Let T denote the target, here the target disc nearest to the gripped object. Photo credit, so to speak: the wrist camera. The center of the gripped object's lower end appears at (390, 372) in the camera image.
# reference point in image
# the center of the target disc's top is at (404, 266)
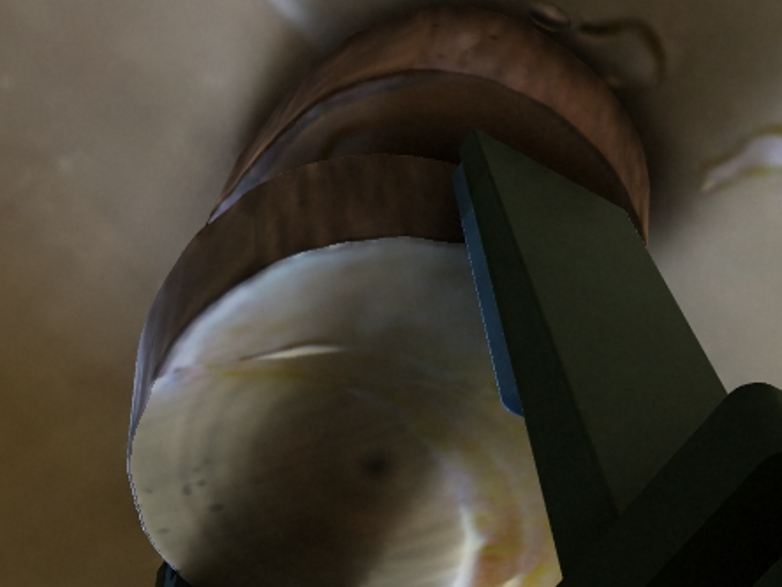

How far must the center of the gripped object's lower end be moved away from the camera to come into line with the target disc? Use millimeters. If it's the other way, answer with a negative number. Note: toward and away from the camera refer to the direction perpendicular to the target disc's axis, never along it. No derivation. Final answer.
-10.5
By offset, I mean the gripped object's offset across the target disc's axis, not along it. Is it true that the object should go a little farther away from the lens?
No
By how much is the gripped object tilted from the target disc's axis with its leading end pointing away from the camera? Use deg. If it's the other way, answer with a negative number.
6
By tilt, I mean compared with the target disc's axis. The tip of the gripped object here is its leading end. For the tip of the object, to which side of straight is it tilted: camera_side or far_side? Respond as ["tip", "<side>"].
["tip", "far_side"]
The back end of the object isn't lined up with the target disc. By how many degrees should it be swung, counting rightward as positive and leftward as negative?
-14°
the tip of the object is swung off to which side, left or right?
left
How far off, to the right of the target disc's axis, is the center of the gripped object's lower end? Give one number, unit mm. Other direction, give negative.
3.2
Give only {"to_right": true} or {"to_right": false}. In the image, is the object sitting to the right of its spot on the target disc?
{"to_right": true}
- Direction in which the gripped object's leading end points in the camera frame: [-0.04, -0.50, 0.86]
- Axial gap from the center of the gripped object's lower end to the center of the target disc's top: 10.8 mm
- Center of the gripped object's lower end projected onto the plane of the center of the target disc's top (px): (406, 324)
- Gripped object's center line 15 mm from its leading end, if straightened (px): (364, 447)
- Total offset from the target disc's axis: 11.0 mm
